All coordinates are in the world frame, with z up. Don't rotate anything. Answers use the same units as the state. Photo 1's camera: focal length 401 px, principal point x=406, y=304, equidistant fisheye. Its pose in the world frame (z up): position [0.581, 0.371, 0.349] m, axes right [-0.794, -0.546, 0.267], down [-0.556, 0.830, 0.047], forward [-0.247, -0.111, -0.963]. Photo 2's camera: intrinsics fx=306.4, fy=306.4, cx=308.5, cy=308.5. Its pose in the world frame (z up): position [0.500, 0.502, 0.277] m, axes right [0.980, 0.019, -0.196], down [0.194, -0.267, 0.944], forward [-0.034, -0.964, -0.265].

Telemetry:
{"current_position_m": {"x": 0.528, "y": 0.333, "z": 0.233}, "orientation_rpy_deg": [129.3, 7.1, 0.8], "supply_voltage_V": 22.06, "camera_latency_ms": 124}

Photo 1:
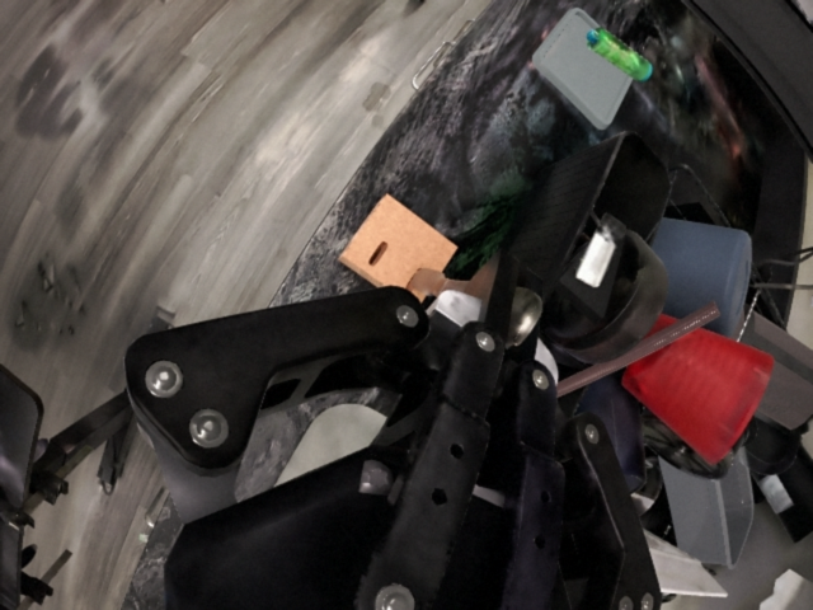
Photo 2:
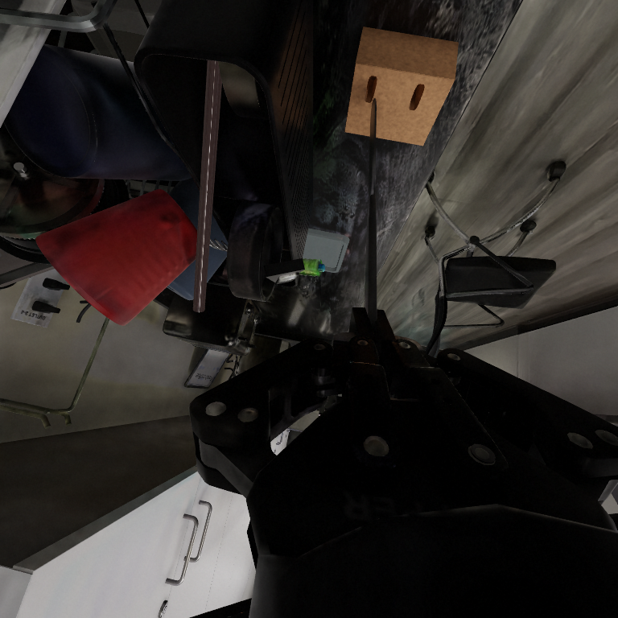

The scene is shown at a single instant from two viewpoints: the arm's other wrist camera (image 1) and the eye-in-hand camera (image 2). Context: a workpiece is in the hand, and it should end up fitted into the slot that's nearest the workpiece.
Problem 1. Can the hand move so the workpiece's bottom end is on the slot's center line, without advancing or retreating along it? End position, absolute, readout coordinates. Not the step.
{"x": 0.524, "y": 0.334, "z": 0.233}
